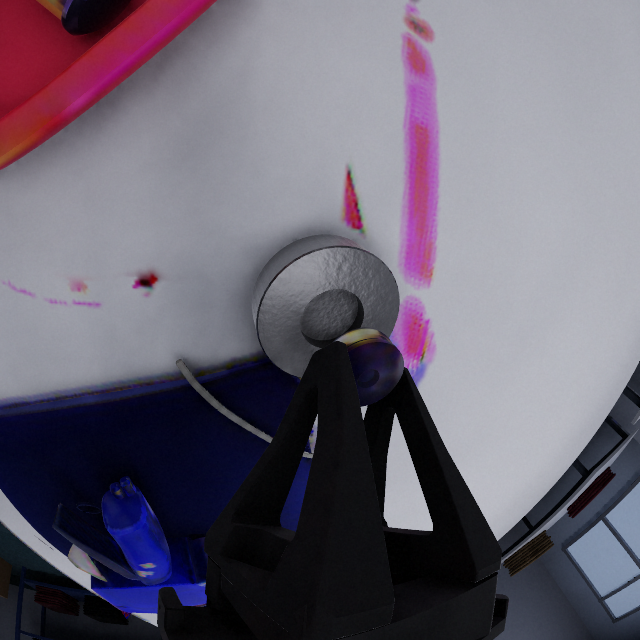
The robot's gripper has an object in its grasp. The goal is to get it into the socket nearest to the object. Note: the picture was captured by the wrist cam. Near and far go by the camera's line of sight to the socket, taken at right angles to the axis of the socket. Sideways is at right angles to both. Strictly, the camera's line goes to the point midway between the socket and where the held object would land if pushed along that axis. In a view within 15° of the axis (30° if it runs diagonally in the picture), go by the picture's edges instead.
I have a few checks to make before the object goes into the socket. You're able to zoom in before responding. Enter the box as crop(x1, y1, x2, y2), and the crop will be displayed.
crop(270, 260, 420, 410)
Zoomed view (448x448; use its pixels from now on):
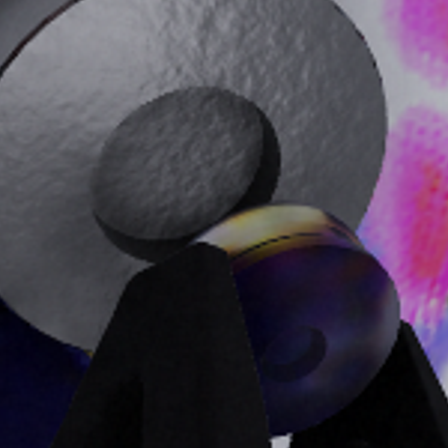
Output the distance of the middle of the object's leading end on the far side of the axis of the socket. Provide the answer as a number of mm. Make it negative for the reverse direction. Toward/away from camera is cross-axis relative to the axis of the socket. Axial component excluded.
+2.5
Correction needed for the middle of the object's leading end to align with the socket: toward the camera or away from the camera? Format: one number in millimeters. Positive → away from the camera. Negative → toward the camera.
-2.5
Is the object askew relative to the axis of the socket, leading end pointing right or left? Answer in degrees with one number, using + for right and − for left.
+1.0
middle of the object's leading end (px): x=259, y=297
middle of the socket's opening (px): x=188, y=179
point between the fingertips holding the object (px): x=276, y=296
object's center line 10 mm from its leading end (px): x=289, y=347
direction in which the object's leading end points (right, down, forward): [-0.26, -0.47, 0.84]
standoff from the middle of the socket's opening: 25.5 mm
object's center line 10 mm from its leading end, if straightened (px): x=291, y=347
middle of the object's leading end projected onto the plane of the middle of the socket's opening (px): x=191, y=194
